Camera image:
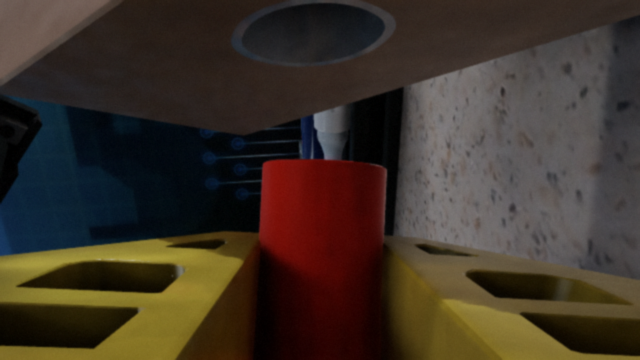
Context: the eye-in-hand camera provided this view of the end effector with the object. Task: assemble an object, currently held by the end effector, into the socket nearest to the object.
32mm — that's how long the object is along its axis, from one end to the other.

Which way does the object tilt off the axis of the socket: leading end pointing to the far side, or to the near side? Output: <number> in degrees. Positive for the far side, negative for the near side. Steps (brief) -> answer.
If it were straight, the object would be seen about 80° from end-on
It's seen about 84° from end-on
Its back end leans 84 - 80 = 4° to the far side, so its leading end points to the near side
Final answer: -4
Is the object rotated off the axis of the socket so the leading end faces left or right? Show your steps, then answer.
Leading end at [324, 166]
20 mm back along its center line: [317, 327]
If it were straight, that would be at [338, 329]
The difference has a component of 21.5 px left
At about 8.21 px/mm, that's 21.5 / 8.21 = 2.6 mm
Its back end leans asin(2.6 / 20) = 7° that way, so its leading end points right
Final answer: right
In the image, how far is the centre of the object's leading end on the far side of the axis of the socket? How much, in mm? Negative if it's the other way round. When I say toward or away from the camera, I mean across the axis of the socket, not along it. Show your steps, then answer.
Leading end at [324, 166], socket at [313, 37]
Gap along the axis ≈ 16.9 mm
Pushed straight in, it lands at [314, 38]
Its miss has a component of 1.9 px to the far side
Scale that way ≈ 3.22 px/mm
Offset = 1.9 / 3.22 = 0.6 mm
Final answer: 0.6
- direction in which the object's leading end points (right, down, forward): [0.05, -1.00, 0.07]
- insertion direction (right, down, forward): [-0.08, -0.99, 0.14]
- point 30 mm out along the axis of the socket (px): [332, 271]
